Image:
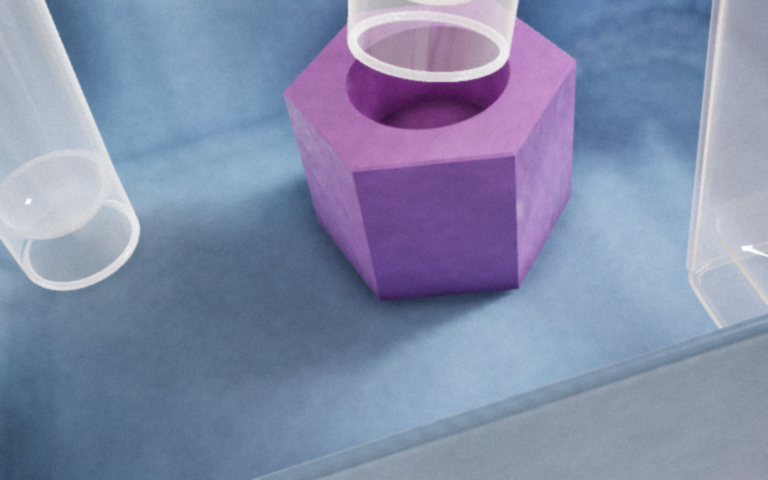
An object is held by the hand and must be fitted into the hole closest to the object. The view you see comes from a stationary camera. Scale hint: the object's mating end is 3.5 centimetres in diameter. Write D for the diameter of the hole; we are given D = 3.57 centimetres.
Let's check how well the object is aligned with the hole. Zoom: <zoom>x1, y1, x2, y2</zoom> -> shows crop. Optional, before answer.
<zoom>280, 0, 560, 280</zoom>
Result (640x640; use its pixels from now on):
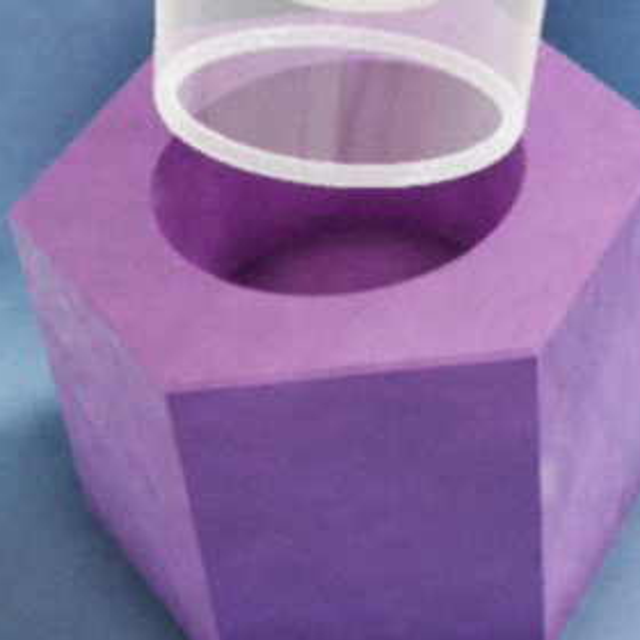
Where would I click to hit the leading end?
[338, 112]
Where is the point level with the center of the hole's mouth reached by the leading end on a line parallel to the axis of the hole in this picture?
[345, 171]
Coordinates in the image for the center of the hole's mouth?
[336, 170]
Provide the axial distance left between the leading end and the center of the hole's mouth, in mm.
7 mm
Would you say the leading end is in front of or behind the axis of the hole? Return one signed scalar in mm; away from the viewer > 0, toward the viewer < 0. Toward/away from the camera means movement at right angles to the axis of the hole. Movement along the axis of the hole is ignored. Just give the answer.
0
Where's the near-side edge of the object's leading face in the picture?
[356, 193]
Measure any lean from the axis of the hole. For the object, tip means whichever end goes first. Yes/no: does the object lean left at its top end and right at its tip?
no
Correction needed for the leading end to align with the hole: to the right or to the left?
left
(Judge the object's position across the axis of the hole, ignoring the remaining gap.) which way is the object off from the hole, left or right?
right
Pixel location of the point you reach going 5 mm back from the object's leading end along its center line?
[343, 60]
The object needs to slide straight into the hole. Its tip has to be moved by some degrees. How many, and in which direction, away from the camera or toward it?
12 degrees, away from the camera.
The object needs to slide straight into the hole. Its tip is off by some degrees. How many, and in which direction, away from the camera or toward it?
12 degrees, toward the camera.
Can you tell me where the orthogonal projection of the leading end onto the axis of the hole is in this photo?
[329, 111]
